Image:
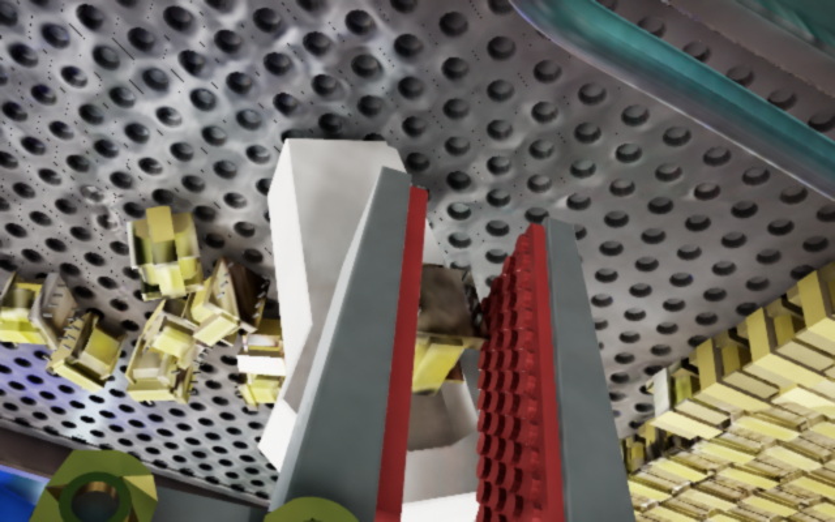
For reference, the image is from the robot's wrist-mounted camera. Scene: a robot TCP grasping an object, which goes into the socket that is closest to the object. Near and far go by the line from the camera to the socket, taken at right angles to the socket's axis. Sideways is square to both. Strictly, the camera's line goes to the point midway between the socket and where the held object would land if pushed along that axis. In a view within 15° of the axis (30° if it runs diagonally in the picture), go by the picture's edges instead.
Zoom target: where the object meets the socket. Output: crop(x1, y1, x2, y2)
crop(270, 242, 550, 522)
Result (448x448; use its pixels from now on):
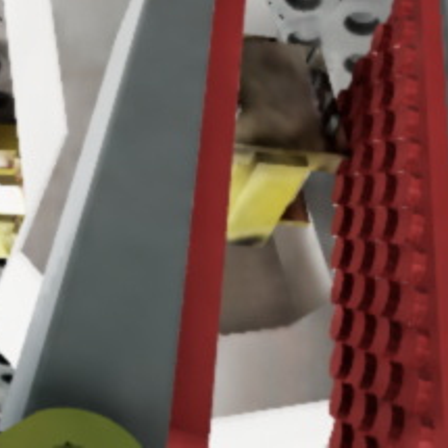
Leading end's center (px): x=225, y=178
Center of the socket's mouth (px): x=227, y=231
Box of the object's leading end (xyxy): [152, 113, 299, 246]
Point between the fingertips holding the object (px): x=292, y=32
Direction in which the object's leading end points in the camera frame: [-0.33, 0.69, 0.65]
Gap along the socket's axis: 3.7 mm
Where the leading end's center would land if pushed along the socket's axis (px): x=214, y=194
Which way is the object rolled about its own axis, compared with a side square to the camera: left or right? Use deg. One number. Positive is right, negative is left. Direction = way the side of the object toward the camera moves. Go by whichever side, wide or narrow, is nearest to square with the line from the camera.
30
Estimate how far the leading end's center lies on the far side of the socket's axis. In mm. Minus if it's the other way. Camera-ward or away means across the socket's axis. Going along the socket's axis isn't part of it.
2.9
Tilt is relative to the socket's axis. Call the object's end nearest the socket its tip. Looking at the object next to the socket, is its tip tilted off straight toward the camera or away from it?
Its tip is tilted off toward the camera.
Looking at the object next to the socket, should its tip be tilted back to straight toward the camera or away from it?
Its tip should be tilted back away from the camera.
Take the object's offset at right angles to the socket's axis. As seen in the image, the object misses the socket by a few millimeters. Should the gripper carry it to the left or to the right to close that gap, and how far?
To the right, 3.4 mm
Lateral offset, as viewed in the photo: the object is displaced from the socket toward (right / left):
Left
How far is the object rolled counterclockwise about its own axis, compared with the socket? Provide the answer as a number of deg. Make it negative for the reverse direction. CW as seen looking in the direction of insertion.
-10
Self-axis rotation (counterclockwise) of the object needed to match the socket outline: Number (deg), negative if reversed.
10
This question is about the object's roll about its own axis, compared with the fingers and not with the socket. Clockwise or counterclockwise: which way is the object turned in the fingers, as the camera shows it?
counterclockwise
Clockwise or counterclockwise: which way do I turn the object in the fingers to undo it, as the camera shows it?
clockwise
